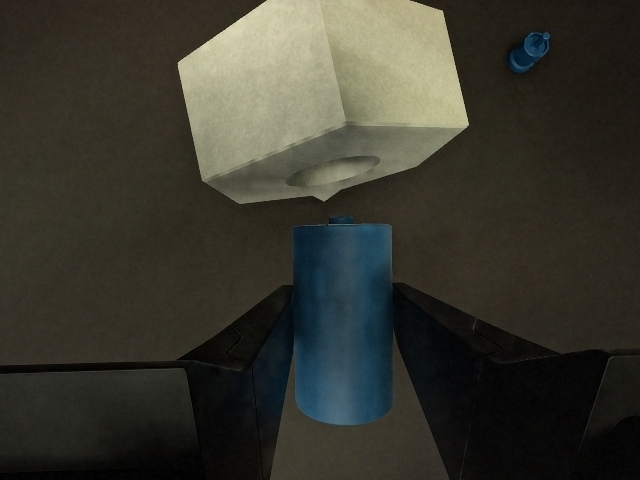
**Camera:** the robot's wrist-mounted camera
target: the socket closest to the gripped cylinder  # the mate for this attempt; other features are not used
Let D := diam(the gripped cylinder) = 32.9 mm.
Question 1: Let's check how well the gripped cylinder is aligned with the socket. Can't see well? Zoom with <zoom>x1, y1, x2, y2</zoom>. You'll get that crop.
<zoom>160, 100, 540, 480</zoom>
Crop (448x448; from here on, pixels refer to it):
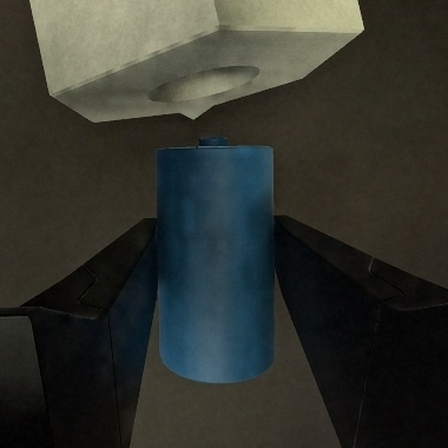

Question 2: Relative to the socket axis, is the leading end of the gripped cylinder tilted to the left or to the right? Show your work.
Leading end at (213, 137)
50 mm back along its center line: (216, 312)
If it were straight, that would be at (251, 311)
The difference has a component of 34.4 px to the left
At about 3.53 px/mm, that's 34.4 / 3.53 = 9.7 mm
Its rear end leans asin(9.7 / 50) = 11° that way, so its leading end points to the right
Answer: Right

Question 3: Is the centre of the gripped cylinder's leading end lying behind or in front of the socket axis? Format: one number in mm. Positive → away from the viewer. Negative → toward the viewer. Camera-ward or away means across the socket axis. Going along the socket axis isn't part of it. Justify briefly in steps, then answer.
Leading end at (213, 137), socket at (203, 85)
Gap along the axis ≈ 16.3 mm
Pushed straight in, it lands at (200, 81)
Its miss has a component of 4.4 px toward the viewer
Scale that way ≈ 0.75 px/mm
Offset = 4.4 / 0.75 = 5.9 mm
Answer: -5.9

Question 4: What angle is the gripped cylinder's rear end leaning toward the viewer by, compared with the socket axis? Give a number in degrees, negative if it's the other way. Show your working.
If it were straight, the gripped cylinder would be seen about 86° from end-on
It's seen about 87° from end-on
Its rear end leans 87 - 86 = 1° away from the viewer, so its leading end points toward the viewer
Answer: -1
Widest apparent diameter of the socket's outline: 116 px
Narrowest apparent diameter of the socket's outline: 25 px
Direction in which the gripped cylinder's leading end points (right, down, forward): [-0.02, -1.00, -0.02]
